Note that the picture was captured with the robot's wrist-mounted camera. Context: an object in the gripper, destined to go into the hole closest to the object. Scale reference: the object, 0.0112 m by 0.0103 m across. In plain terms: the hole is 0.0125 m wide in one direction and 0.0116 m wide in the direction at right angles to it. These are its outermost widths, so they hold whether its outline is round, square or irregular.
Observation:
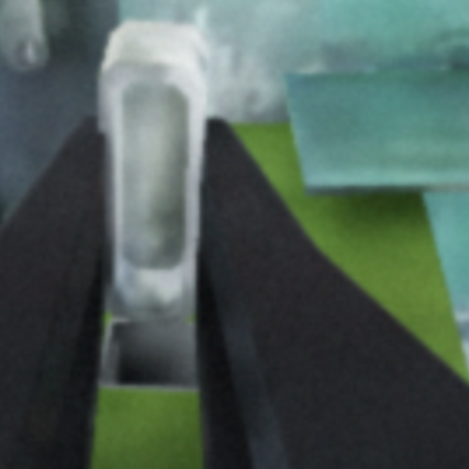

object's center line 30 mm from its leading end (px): (156, 86)
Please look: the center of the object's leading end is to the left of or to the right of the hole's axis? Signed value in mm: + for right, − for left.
0.1
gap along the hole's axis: 12.1 mm
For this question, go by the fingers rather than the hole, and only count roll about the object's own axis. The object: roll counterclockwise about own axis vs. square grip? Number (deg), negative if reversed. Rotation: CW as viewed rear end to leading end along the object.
-5.1
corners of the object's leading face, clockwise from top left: (114, 258), (195, 265), (190, 325), (103, 318)
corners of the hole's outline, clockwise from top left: (112, 321), (203, 324), (198, 387), (99, 383)
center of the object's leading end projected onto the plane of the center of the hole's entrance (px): (155, 368)
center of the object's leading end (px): (150, 291)
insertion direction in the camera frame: [0.05, 0.93, 0.37]
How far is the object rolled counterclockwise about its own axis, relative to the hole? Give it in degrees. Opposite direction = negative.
0.4
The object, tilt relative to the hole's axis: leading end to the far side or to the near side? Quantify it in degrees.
far side, 5.8 degrees
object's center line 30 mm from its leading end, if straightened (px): (138, 73)
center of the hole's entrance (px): (153, 353)
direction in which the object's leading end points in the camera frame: [-0.02, 0.89, 0.46]
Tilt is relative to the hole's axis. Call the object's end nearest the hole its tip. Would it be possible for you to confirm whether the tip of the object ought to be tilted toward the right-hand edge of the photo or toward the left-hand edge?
It ought to be tilted toward the right-hand edge.
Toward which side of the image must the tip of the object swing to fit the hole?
Right
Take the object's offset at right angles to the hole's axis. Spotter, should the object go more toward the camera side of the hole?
No
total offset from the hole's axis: 2.7 mm
